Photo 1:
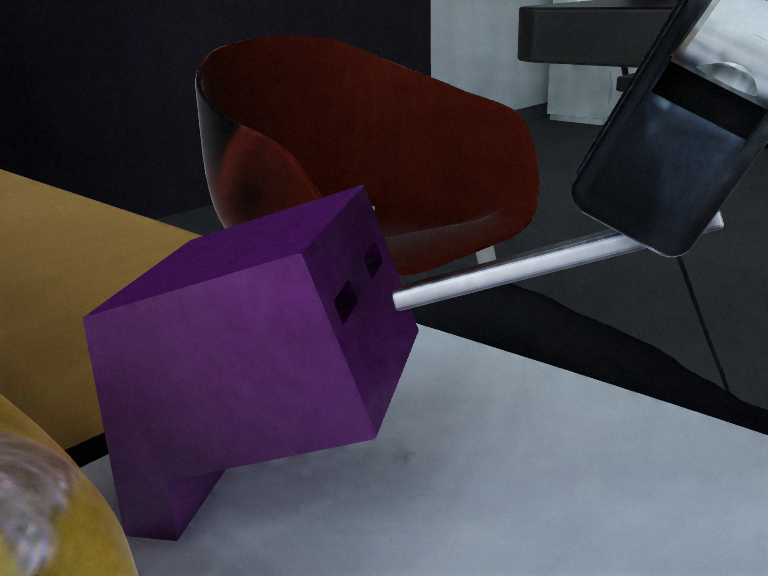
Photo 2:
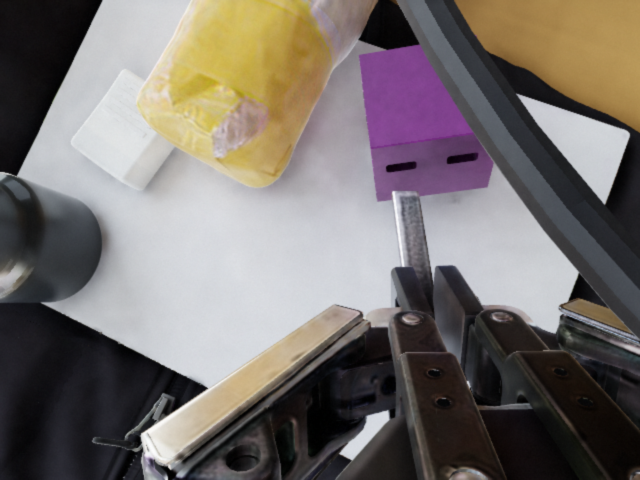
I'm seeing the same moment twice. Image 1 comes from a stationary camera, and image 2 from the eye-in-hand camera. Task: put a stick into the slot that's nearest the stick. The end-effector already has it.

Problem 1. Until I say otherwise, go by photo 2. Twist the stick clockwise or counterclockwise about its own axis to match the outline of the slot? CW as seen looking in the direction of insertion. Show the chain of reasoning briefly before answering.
Across its leading end, its midline runs from (391, 192) to (417, 192)
Matched to the slot, that would run from (391, 194) to (418, 190)
So it's rolled about 13° clockwise
So: counterclockwise
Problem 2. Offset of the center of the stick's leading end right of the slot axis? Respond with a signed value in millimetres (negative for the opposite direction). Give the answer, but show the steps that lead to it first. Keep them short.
Leading end at (404, 192), slot at (401, 167)
Gap along the axis ≈ 10.7 mm
Pushed straight in, it lands at (401, 170)
Its miss has a component of 0.5 px left
Scale that way ≈ 2.53 px/mm
Offset = 0.5 / 2.53 = 0.2 mm
So: -0.2
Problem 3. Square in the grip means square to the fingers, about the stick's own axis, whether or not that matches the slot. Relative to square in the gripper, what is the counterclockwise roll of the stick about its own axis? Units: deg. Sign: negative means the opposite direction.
-5
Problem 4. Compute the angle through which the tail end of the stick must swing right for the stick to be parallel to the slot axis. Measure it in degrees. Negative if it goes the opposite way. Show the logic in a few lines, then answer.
Leading end at (404, 192)
30 mm back along its center line: (414, 261)
If it were straight, that would be at (415, 261)
The difference has a component of 0.9 px left
At about 2.78 px/mm, that's 0.9 / 2.78 = 0.3 mm
Its tail end leans asin(0.3 / 30) = 1° that way, so its leading end points right
So: 1
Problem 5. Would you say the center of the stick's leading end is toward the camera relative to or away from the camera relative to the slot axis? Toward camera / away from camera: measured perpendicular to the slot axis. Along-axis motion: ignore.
away
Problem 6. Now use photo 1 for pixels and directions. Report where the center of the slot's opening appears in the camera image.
(346, 301)
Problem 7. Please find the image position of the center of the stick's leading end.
(399, 297)
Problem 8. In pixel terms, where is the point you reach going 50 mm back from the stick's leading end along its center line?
(667, 228)
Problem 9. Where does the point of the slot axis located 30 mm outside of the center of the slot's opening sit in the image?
(492, 261)
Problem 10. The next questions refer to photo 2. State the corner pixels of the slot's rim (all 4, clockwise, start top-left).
(385, 165), (416, 160), (416, 168), (386, 172)
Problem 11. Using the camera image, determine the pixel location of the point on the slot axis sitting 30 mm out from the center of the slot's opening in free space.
(411, 233)
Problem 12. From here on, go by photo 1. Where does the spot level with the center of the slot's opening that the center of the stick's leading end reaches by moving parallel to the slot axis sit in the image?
(350, 310)
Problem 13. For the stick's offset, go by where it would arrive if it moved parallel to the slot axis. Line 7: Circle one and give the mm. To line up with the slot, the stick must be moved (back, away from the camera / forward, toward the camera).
Forward, toward the camera, 0.6 mm
